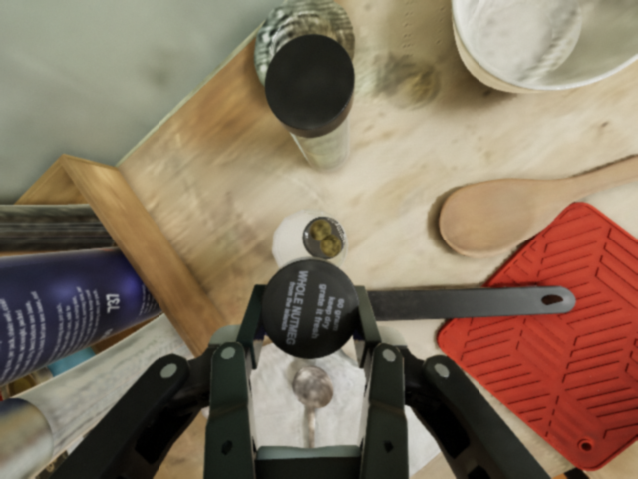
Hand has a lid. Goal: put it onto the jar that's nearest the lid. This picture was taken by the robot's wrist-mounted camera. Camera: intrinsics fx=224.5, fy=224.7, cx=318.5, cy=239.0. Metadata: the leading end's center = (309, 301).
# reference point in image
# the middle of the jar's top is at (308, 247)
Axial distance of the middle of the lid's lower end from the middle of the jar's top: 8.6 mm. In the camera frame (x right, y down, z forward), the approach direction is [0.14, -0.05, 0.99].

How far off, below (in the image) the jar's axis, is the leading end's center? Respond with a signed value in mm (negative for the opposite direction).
29.9

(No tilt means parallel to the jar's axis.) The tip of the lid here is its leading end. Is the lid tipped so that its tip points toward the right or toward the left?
Its tip points toward the left.

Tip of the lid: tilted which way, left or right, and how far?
12° to the left
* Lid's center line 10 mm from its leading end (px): (310, 307)
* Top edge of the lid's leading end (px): (309, 256)
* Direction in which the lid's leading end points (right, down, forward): [-0.07, -0.02, 1.00]
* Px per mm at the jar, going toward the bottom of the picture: 1.7
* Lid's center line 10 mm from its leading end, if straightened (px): (306, 308)
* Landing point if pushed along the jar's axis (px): (312, 297)
